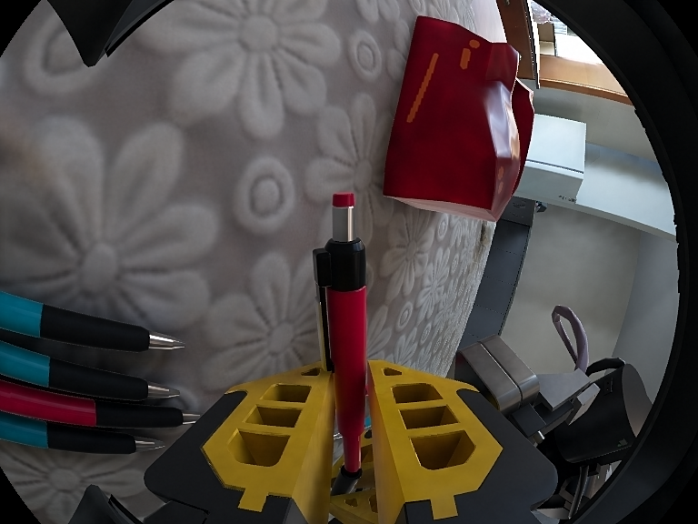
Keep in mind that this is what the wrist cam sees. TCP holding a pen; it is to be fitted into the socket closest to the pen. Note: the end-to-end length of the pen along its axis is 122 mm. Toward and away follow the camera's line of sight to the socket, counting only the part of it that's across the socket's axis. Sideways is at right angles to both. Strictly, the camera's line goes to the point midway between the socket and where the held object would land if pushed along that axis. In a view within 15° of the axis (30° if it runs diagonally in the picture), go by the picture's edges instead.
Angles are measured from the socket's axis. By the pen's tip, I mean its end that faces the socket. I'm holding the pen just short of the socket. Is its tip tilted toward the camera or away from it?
Away from the camera.
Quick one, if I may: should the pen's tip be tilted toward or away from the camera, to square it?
Toward
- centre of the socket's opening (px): (351, 471)
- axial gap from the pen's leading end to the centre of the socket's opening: 1.9 mm
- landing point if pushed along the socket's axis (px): (351, 467)
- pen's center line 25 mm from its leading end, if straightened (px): (365, 440)
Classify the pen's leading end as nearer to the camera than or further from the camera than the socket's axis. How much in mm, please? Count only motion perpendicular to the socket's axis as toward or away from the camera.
2.0 mm further
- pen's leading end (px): (352, 466)
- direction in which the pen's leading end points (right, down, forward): [0.03, 0.93, 0.36]
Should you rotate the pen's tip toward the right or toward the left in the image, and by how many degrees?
Toward the left, 12.1°
